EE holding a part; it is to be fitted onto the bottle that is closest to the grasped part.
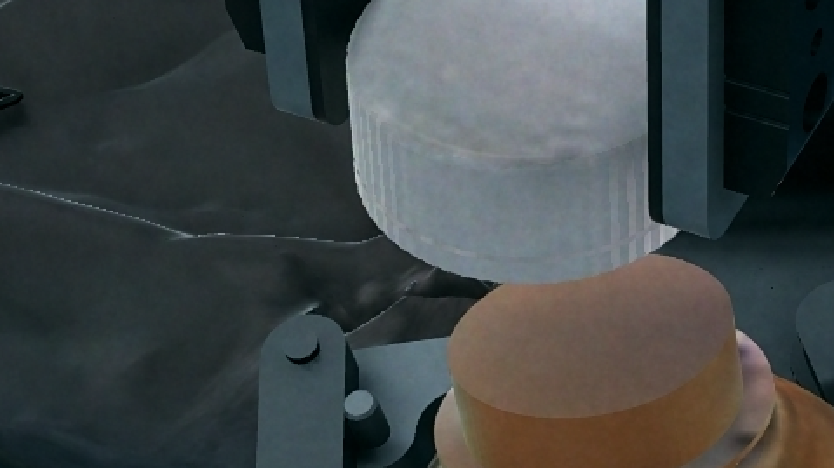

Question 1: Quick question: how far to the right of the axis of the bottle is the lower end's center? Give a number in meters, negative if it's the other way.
-0.002
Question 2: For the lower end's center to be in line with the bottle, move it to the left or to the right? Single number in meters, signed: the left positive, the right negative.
-0.002
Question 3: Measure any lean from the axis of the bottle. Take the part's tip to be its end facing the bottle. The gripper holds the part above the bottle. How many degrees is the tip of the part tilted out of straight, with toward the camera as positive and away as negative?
-10.5°
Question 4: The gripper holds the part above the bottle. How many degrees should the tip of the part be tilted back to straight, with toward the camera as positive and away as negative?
+10.5°
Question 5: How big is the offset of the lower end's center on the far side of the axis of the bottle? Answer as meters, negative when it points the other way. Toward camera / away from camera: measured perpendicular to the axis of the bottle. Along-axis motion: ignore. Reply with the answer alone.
0.000
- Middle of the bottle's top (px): [590, 332]
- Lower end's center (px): [534, 163]
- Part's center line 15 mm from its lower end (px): [529, 57]
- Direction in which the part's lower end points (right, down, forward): [0.07, 0.74, 0.67]
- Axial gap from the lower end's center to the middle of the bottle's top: 0.023 m
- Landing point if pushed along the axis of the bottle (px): [568, 338]
